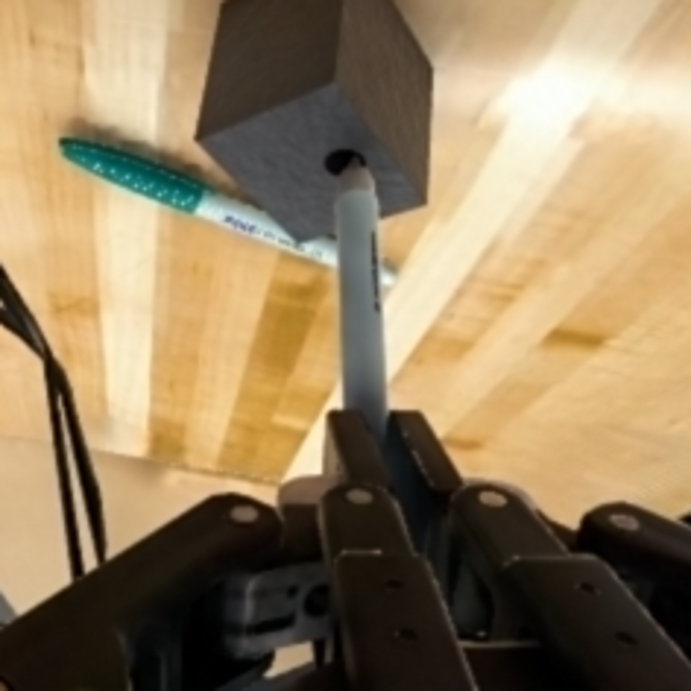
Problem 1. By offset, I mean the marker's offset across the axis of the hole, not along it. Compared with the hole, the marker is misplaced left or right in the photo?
Right
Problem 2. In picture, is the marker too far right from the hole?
Yes
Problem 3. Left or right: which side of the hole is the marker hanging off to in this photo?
right
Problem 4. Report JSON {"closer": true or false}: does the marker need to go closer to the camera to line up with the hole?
{"closer": false}
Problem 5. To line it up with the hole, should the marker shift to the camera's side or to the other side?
the other side
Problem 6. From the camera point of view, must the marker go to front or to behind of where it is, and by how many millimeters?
To behind, 4.5 mm
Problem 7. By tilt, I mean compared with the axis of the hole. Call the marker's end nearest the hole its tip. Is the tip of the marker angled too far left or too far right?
Too far left
